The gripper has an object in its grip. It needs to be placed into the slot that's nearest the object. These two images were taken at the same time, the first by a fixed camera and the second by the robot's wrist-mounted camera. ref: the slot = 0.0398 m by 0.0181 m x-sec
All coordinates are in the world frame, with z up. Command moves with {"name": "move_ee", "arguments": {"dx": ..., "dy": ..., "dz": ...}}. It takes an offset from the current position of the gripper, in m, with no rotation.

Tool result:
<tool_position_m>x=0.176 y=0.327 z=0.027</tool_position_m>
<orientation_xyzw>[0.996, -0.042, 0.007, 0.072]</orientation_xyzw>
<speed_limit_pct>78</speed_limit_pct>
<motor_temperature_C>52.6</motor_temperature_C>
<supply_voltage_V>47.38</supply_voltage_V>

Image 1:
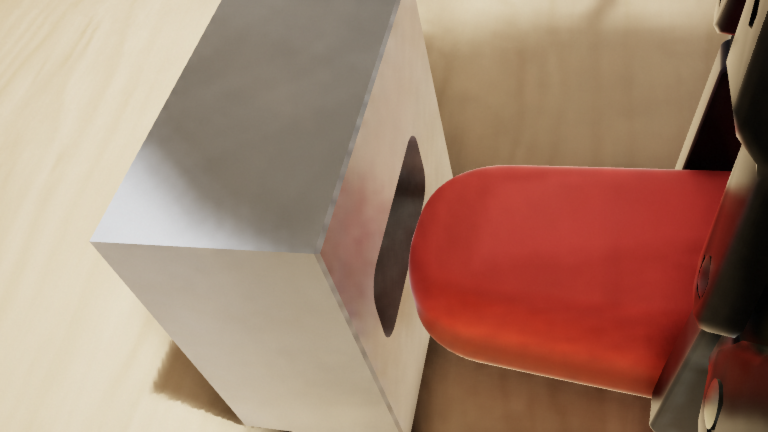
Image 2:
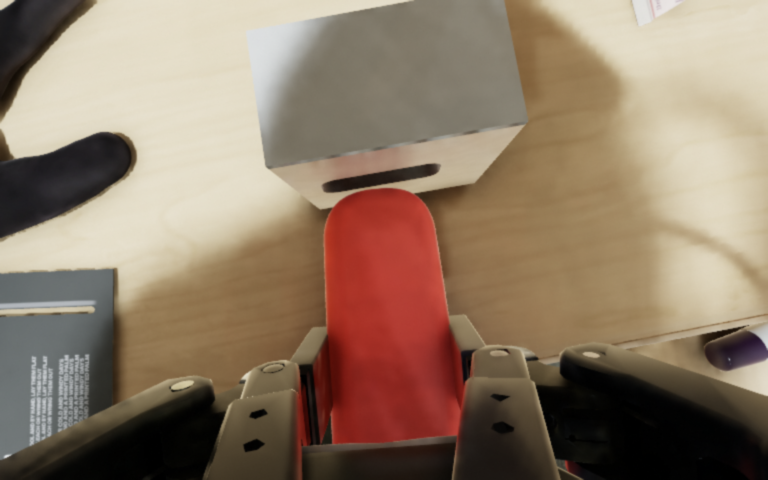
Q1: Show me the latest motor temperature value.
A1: 52.6 C
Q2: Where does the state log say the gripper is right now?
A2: x=0.176 y=0.327 z=0.027
